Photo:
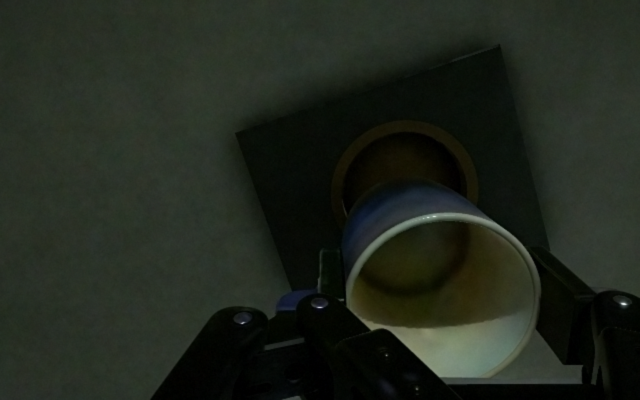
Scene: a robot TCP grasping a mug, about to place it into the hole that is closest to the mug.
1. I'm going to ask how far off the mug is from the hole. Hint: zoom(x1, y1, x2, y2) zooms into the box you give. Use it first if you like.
zoom(210, 60, 500, 350)
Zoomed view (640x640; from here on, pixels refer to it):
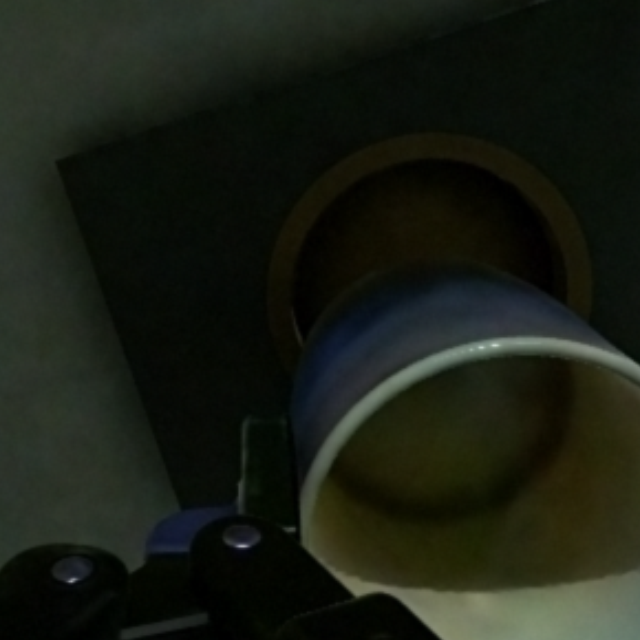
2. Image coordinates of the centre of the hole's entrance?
(428, 296)
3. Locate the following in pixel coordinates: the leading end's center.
(429, 384)
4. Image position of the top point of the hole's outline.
(433, 158)
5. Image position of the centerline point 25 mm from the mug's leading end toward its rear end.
(453, 433)
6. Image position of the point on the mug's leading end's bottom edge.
(423, 506)
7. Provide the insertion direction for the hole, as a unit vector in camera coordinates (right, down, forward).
[0.04, -0.20, 0.98]
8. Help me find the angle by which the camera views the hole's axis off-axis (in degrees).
14
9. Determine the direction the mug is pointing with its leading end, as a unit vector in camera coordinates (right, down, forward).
[0.00, -0.28, 0.96]
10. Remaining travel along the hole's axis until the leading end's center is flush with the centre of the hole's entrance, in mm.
Hard to tell when looking along the axis: probably 14 to 39 mm. A look from the side would settle it.
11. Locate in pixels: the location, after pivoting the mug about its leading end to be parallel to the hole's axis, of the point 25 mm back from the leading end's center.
(449, 423)
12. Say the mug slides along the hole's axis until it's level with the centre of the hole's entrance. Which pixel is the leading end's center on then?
(412, 350)
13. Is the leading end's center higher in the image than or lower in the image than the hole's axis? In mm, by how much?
12.5 mm lower
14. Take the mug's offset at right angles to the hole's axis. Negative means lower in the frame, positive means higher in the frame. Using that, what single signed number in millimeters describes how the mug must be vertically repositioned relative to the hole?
+12.5 mm
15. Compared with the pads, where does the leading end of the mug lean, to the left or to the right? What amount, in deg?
0°
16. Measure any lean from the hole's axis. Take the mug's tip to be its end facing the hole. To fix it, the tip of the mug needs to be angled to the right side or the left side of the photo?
It needs to be angled to the right side.
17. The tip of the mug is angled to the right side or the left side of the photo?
It is angled to the left side.
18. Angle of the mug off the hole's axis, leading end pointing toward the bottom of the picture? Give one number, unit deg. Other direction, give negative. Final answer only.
-4
